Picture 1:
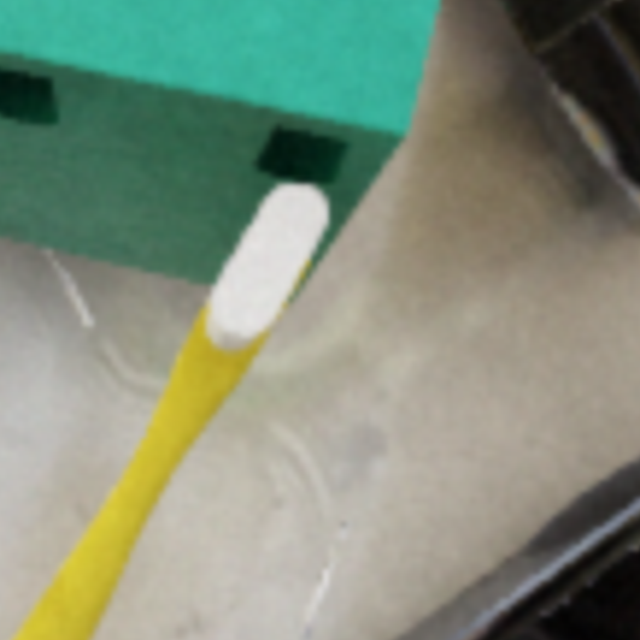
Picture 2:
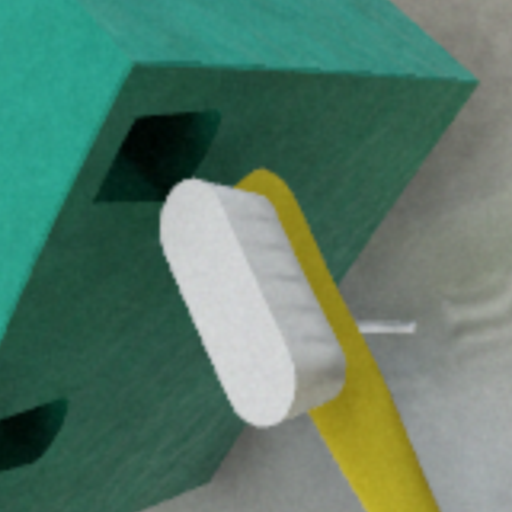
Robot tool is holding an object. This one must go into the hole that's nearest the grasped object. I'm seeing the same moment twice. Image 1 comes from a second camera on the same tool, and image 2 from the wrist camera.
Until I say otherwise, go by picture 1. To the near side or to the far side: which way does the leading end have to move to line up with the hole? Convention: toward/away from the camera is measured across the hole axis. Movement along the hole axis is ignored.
near side
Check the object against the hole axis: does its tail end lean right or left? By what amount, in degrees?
left, 14.2 degrees
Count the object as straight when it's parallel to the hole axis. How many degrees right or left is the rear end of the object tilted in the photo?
14.2° left.
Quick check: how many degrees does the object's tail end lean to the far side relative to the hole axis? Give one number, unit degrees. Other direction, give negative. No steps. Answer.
-8.7
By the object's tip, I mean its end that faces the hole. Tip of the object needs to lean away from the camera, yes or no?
No
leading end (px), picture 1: [301, 206]
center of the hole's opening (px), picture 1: [301, 158]
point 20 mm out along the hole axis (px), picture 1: [274, 267]
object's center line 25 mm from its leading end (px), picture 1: [234, 322]
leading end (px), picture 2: [214, 183]
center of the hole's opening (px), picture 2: [161, 158]
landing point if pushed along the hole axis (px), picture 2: [178, 143]
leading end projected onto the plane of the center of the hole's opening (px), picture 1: [311, 165]
